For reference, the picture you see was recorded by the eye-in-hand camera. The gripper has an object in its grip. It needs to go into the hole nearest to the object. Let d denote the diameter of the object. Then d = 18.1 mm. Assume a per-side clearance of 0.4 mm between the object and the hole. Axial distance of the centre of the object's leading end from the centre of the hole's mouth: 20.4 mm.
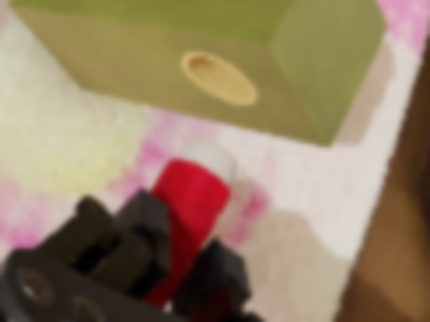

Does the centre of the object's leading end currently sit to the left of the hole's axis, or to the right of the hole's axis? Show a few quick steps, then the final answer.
Leading end at (213, 153), hole at (219, 79)
Gap along the axis ≈ 20.4 mm
Pushed straight in, it lands at (251, 88)
Its miss has a component of 32.4 px to the right
Scale that way ≈ 3.79 px/mm
Offset = 32.4 / 3.79 = 8.5 mm
Answer: Right

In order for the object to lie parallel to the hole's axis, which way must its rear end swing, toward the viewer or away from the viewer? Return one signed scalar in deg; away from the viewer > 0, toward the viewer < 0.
0

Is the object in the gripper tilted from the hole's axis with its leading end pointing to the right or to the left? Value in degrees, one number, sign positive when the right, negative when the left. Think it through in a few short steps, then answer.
Leading end at (213, 153)
20 mm back along its center line: (174, 221)
If it were straight, that would be at (173, 220)
The difference has a component of 0.8 px to the right
At about 4.09 px/mm, that's 0.8 / 4.09 = 0.2 mm
Its rear end leans asin(0.2 / 20) = 1° that way, so its leading end points to the left
Answer: -1
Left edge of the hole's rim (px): (188, 61)
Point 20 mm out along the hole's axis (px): (182, 140)
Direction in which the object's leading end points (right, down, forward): [0.53, -0.76, 0.36]
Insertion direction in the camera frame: [0.54, -0.76, 0.36]
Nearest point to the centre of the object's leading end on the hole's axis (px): (181, 142)
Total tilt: 1°
